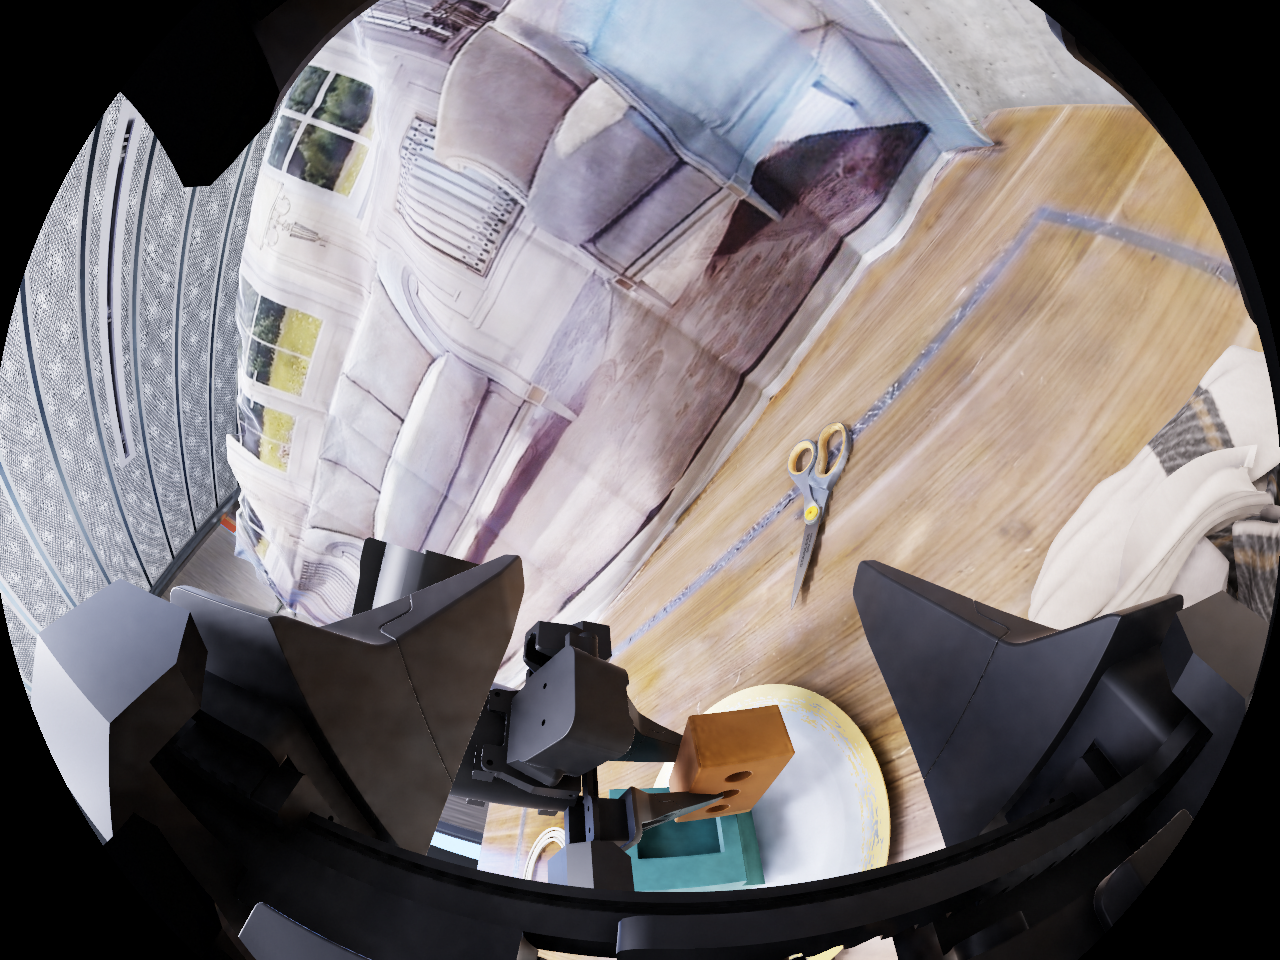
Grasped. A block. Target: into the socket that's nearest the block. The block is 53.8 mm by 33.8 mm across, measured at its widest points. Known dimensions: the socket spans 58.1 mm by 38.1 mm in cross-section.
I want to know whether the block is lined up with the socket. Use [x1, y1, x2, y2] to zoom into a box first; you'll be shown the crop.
[560, 650, 830, 920]
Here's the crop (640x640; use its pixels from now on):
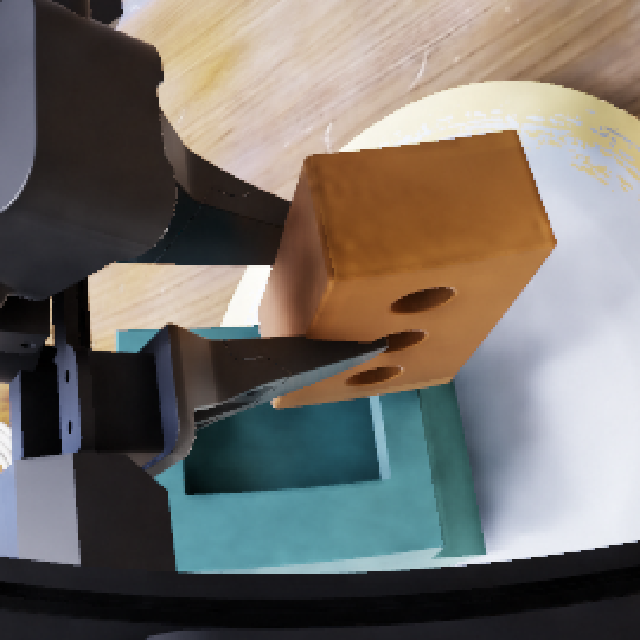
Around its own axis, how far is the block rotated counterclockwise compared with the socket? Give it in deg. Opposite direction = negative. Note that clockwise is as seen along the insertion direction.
3.7
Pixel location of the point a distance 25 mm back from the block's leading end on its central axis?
(368, 320)
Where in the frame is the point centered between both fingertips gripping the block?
(365, 290)
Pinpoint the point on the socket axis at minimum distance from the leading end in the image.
(284, 427)
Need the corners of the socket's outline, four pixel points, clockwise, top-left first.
(179, 380), (374, 365), (391, 478), (184, 495)
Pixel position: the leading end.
(352, 349)
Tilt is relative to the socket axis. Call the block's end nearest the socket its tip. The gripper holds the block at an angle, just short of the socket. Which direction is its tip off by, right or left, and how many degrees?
Left, 4.1 degrees
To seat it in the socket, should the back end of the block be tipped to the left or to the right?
left
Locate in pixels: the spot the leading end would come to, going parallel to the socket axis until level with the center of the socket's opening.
(350, 353)
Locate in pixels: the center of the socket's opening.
(283, 431)
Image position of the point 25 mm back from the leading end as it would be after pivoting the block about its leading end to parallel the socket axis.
(362, 319)
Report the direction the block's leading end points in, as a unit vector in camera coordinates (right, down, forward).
[-0.07, 0.87, 0.49]
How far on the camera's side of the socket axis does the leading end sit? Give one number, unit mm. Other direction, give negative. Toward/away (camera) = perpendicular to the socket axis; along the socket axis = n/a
-30.5
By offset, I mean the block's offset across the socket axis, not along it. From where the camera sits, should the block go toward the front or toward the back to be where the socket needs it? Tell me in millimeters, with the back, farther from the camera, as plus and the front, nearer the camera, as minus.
-30.5 mm
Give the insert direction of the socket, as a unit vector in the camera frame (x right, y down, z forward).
[0.01, 0.88, 0.48]
